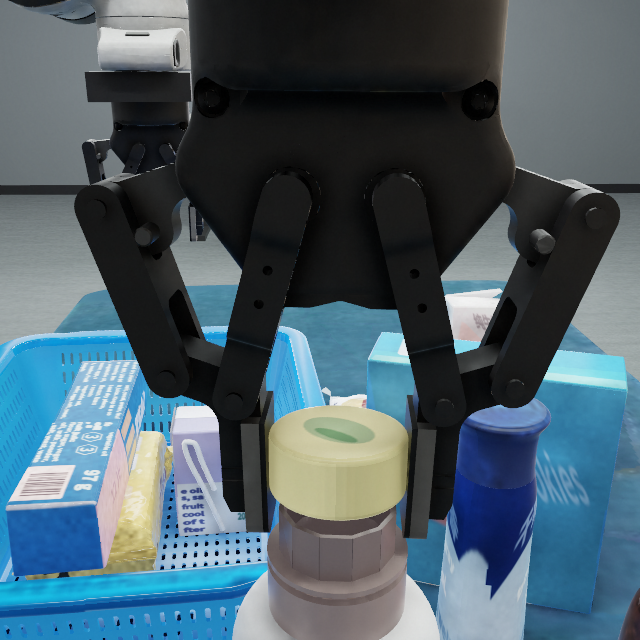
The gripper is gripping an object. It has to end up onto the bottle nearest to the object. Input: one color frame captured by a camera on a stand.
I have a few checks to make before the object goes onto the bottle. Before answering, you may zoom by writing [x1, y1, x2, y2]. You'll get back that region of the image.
[230, 400, 440, 610]
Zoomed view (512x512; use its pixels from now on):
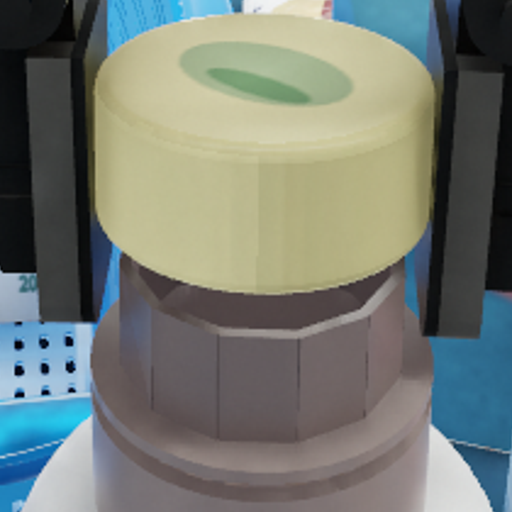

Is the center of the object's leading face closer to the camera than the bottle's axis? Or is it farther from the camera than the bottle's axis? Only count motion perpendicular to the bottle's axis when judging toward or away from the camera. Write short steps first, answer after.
Bottom at (262, 210), bottle at (262, 247)
Gap along the axis ≈ 2.5 mm
Pushed straight on, it lands at (261, 227)
Its miss has a component of 20.1 px farther from the camera
Scale that way ≈ 4.83 px/mm
Offset = 20.1 / 4.83 = 4.2 mm
Answer: farther

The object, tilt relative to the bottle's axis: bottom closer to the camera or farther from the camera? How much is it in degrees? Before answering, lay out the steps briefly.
Bottom at (262, 210)
10 mm back along its center line: (263, 134)
If it were straight, that would be at (263, 138)
The difference has a component of 3.9 px farther from the camera
At about 4.41 px/mm, that's 3.9 / 4.41 = 0.9 mm
Its top leans asin(0.9 / 10) = 5° that way, so its bottom points closer to the camera
Answer: closer, 5 degrees

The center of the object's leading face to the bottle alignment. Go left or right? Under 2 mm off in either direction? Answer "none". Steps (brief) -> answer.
Bottom at (262, 210), bottle at (262, 247)
Gap along the axis ≈ 2.5 mm
Pushed straight on, it lands at (261, 227)
Its miss has a component of 0.7 px left
Scale that way ≈ 8.32 px/mm
Offset = 0.7 / 8.32 = 0.1 mm
Answer: none

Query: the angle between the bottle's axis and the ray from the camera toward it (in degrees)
55 degrees

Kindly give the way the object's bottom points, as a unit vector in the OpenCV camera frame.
[-0.01, 0.97, 0.26]

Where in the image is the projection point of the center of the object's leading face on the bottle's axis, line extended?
(262, 230)
